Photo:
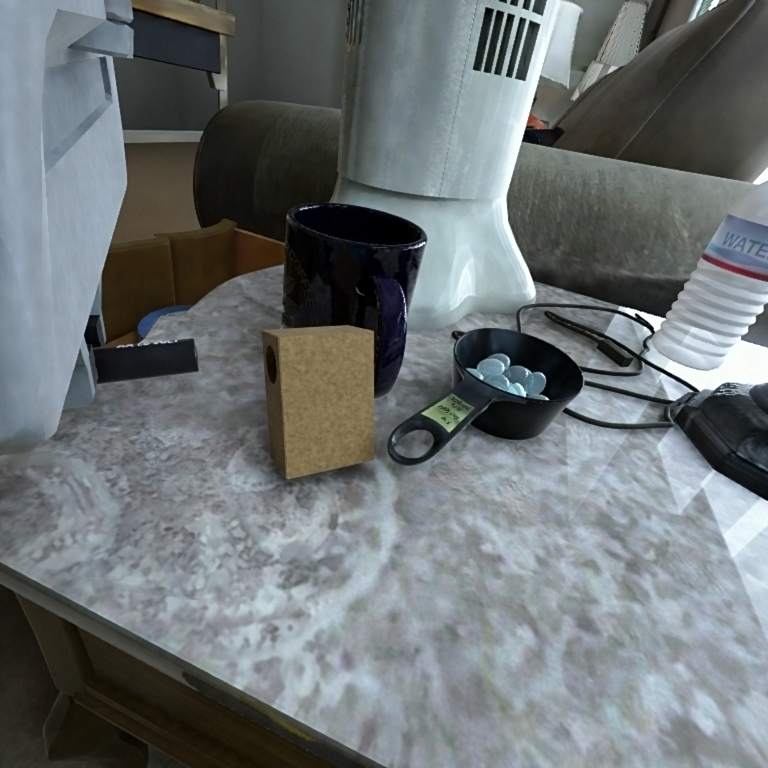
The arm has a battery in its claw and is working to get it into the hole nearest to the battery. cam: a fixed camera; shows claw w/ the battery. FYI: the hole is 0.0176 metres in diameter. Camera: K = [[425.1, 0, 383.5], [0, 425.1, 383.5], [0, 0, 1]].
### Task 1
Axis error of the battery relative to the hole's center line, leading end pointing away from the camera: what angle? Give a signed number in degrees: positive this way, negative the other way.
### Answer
-7
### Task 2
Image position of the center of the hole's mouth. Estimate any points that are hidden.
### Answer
(271, 364)
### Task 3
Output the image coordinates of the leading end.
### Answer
(197, 354)
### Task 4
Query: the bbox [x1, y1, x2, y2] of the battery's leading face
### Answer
[194, 337, 200, 371]
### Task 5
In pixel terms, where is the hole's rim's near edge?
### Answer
(276, 364)
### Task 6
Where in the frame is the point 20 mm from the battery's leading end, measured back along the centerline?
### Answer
(143, 360)
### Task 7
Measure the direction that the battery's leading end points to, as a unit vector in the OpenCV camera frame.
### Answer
[0.92, -0.14, 0.36]
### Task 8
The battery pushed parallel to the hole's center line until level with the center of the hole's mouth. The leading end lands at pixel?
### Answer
(268, 349)
